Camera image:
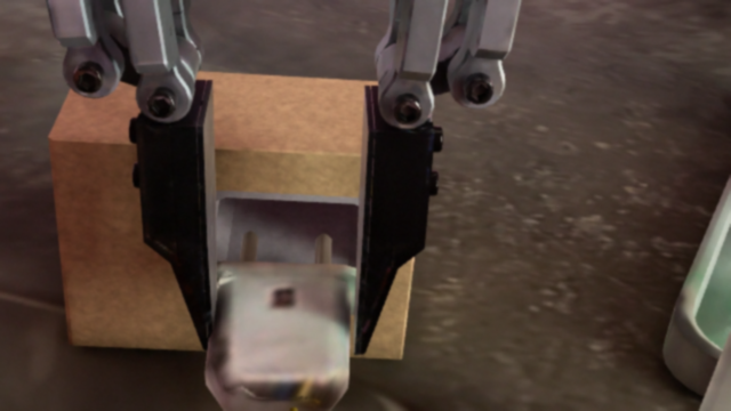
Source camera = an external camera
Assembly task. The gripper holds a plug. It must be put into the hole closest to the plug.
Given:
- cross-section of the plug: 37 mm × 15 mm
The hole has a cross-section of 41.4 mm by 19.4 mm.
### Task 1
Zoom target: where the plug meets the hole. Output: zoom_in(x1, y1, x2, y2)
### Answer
zoom_in(130, 81, 460, 411)
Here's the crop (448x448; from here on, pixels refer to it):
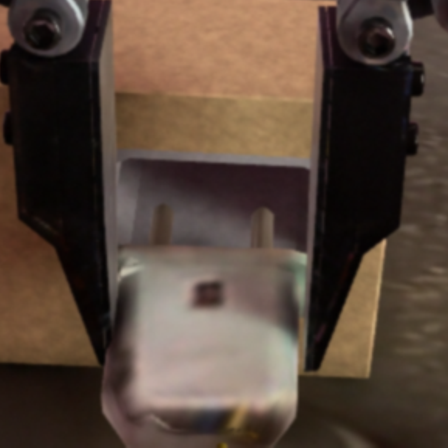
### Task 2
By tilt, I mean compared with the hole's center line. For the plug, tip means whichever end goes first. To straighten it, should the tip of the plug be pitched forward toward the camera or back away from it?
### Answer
The tip should be pitched back away from the camera.
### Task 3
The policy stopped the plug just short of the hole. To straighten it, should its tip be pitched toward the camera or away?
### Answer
Its tip should be pitched away from the camera.
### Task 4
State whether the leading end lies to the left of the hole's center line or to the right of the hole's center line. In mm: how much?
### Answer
0 mm
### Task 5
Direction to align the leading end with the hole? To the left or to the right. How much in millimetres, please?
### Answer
0 mm
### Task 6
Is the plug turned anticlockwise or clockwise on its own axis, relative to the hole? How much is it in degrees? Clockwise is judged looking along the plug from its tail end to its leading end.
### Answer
anticlockwise, 1.4°
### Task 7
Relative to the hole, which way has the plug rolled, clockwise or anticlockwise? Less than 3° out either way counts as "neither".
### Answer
neither
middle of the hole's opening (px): [215, 208]
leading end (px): [213, 209]
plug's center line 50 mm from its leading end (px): [197, 434]
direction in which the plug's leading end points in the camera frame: [-0.01, -0.66, 0.75]
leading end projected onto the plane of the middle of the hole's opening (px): [213, 205]
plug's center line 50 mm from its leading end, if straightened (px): [199, 401]
